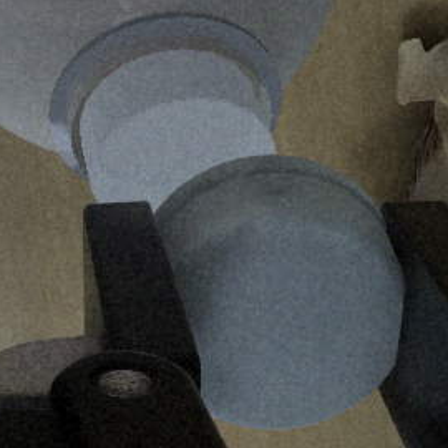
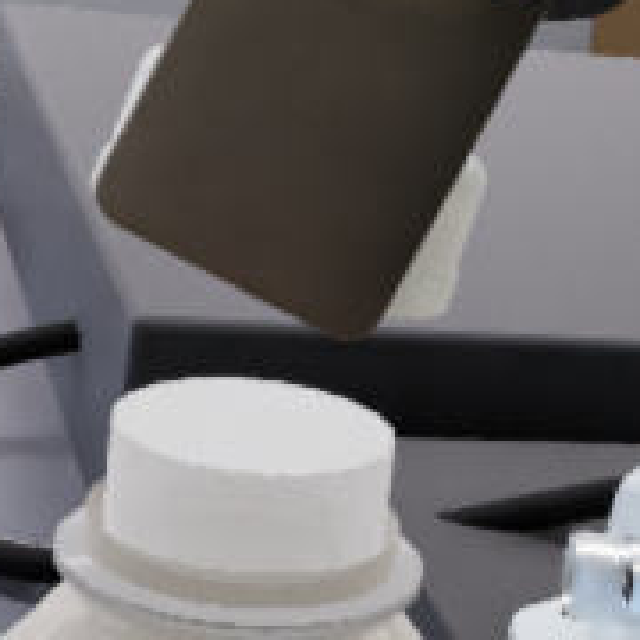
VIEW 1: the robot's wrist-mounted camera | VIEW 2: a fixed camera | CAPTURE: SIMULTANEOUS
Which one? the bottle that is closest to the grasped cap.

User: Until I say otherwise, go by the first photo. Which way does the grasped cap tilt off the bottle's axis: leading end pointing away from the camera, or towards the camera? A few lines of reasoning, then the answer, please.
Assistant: Leading end at [262, 266]
10 mm back along its center line: [279, 319]
If it were straight, that would be at [285, 336]
The difference has a component of 15.6 px towards the camera
At about 6.35 px/mm, that's 15.6 / 6.35 = 2.5 mm
Its tail end leans asin(2.5 / 10) = 14° that way, so its leading end points away from the camera
So: away

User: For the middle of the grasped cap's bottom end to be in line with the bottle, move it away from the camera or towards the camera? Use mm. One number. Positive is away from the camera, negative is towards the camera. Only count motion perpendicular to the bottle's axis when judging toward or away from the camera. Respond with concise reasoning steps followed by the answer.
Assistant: The first photo: leading end at [262, 266], bottle at [183, 171]
The second photo: leading end at [269, 246], bottle at [254, 422]
Let g be the gap along the axis, d the offset away from the first photo's camera, and s the offset to the right in the first photo
s ≈ 5.4 mm
In the first photo it looks 12.3 mm out along the axis: 0.7 g + 0.72 d - 0.02 s = 12.3
In the second photo it looks 13.2 mm out along the axis: 0.95 g - 0.08 d - 0.31 s = 13.2
Solving: g = 15.8 mm, d = 1.9 mm
So: -1.9

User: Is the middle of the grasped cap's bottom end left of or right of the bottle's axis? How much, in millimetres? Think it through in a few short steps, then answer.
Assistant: Leading end at [262, 266], bottle at [183, 171]
Gap along the axis ≈ 15.9 mm
Pushed straight on, it lands at [230, 168]
Its miss has a component of 46.0 px right
Scale that way ≈ 8.49 px/mm
Offset = 46.0 / 8.49 = 5.4 mm
So: right, 5.4 mm

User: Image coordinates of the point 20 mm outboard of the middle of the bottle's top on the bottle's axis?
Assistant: [220, 297]

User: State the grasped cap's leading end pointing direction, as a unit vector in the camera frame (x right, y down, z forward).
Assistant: [0.00, -0.36, 0.93]

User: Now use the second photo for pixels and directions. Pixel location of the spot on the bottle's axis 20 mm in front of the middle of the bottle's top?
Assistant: [281, 176]

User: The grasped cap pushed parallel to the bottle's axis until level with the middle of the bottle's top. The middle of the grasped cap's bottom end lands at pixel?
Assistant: [247, 446]

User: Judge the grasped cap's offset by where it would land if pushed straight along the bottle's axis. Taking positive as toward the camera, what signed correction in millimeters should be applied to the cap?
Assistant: -5.7 mm
